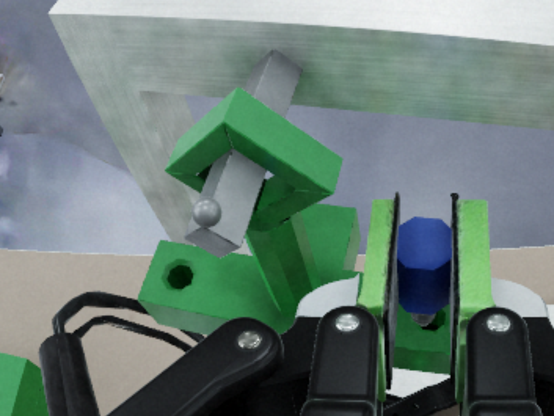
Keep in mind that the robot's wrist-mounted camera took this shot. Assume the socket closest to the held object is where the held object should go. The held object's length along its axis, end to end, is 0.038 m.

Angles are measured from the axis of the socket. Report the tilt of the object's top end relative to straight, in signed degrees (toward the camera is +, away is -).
-7°
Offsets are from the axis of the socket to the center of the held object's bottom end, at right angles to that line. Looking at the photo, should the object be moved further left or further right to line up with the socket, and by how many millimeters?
Further right, 2.2 mm
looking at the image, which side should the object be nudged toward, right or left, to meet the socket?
right
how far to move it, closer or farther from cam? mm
farther, 6.7 mm
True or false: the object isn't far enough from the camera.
True
